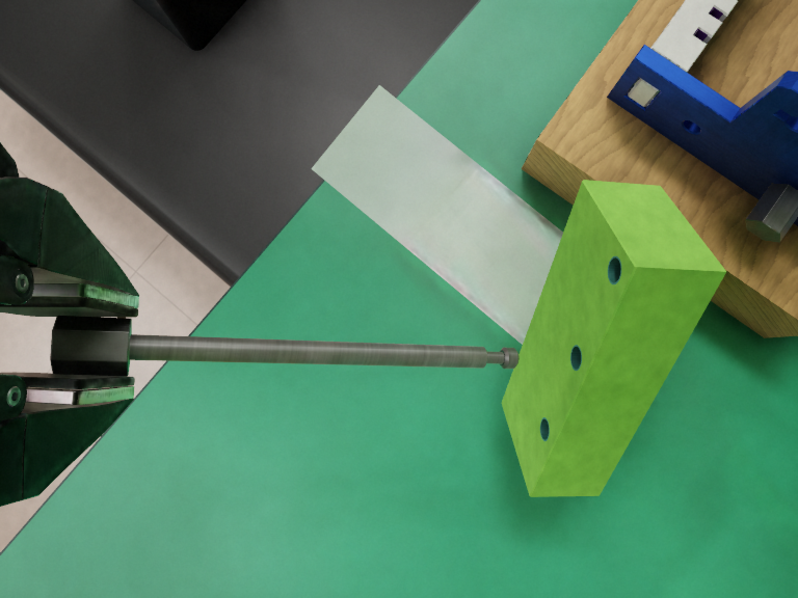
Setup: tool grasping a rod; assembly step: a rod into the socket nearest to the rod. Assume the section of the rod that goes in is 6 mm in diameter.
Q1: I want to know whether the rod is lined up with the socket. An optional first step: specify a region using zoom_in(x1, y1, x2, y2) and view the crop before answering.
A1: zoom_in(390, 190, 670, 470)
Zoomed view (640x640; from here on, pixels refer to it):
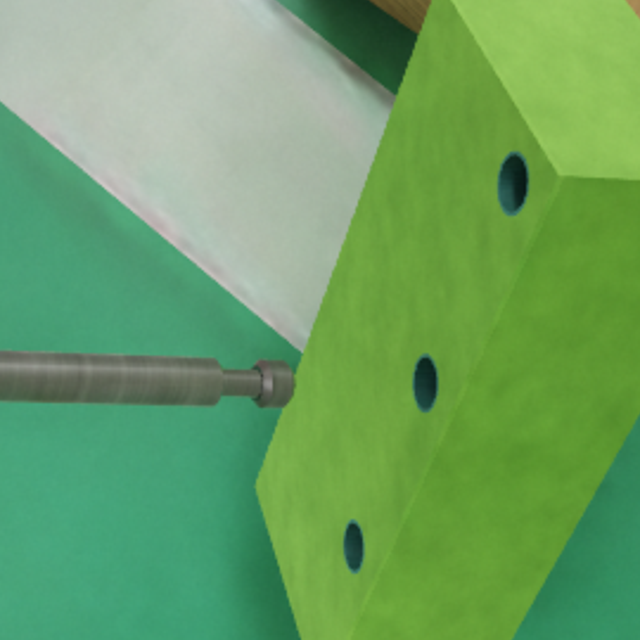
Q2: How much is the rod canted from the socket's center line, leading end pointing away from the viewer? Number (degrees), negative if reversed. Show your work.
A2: If it were straight, the rod would be seen about 70° from end-on
It's seen about 62° from end-on
Its tail end leans 70 - 62 = 8° toward the viewer, so its leading end points away from the viewer
Final answer: 8
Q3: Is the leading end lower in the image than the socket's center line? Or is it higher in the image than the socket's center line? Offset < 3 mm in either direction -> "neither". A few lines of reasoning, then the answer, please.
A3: Leading end at [286, 384], socket at [425, 383]
Gap along the axis ≈ 19.0 mm
Pushed straight in, it lands at [430, 387]
Its miss has a component of 4.5 px toward the bottom of the picture
Scale that way ≈ 7.95 px/mm
Offset = 4.5 / 7.95 = 0.6 mm
Final answer: neither
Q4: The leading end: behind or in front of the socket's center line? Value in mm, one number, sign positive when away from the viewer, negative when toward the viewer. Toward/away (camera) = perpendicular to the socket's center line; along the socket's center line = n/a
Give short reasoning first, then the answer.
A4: Leading end at [286, 384], socket at [425, 383]
Gap along the axis ≈ 19.0 mm
Pushed straight in, it lands at [430, 387]
Its miss has a component of 5.3 px toward the viewer
Scale that way ≈ 3.5 px/mm
Offset = 5.3 / 3.5 = 1.5 mm
Final answer: -1.5
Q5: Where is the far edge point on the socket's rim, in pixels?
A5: [414, 383]
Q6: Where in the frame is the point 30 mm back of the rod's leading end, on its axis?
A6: [58, 377]
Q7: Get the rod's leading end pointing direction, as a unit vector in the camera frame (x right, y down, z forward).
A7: [0.95, 0.05, 0.32]
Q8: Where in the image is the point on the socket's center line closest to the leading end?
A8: [282, 379]
